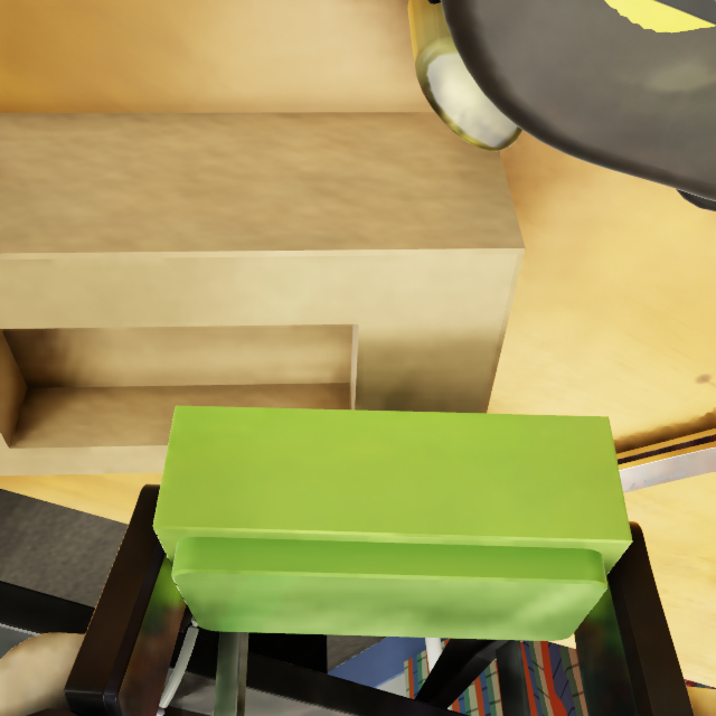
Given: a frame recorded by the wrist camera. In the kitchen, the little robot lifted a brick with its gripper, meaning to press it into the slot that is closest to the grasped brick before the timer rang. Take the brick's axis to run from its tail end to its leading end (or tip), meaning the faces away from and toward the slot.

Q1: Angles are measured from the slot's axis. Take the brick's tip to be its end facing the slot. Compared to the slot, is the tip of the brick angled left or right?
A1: Right.
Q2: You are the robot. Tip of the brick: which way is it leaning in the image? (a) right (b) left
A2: a
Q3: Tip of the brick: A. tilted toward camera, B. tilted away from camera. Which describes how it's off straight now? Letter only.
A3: A
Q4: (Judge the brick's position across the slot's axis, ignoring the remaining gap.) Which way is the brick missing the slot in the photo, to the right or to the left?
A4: It's missing it to the right.
